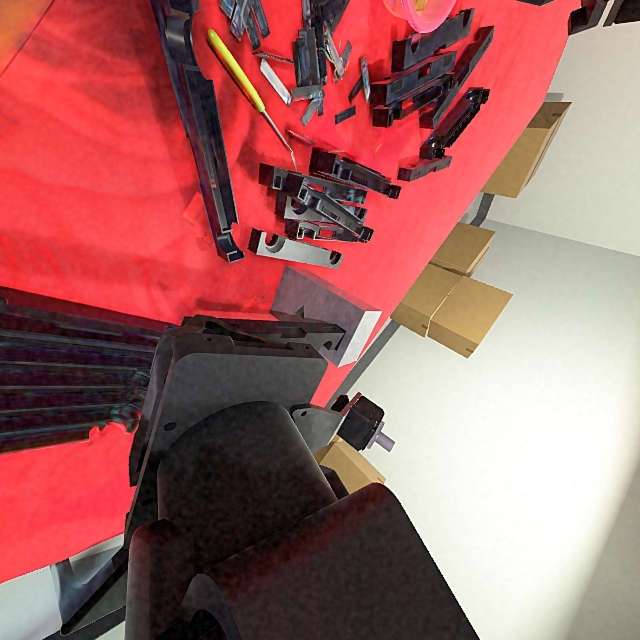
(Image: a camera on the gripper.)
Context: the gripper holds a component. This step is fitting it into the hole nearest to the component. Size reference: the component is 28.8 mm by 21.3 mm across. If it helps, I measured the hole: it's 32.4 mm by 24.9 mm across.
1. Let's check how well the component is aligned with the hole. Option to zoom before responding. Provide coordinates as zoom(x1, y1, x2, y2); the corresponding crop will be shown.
zoom(290, 280, 390, 380)
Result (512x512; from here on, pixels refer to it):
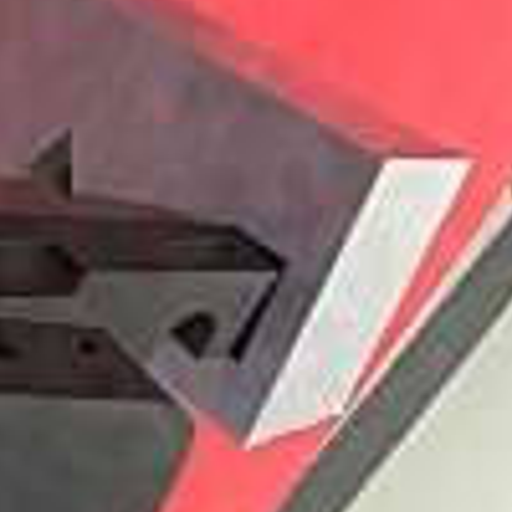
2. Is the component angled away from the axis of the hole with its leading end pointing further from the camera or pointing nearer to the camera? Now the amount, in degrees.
Further, 1 degree
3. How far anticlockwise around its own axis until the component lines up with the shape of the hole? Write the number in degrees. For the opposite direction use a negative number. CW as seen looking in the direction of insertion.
6
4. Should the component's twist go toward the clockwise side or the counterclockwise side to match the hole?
counterclockwise
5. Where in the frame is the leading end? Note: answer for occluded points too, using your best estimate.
[223, 290]
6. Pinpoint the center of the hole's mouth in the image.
[229, 289]
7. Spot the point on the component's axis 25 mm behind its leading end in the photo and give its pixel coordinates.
[169, 291]
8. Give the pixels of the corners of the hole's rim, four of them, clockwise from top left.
[218, 214], [288, 261], [239, 364], [173, 314]
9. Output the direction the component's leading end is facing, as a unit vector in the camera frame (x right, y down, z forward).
[0.59, 0.04, 0.80]
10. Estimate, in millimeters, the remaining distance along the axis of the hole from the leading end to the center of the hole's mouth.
Hard to tell at this size: about 0 to 33 mm. A closer look would help.
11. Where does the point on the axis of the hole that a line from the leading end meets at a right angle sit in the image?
[218, 290]
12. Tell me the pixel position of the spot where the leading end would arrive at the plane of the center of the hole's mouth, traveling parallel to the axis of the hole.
[234, 288]
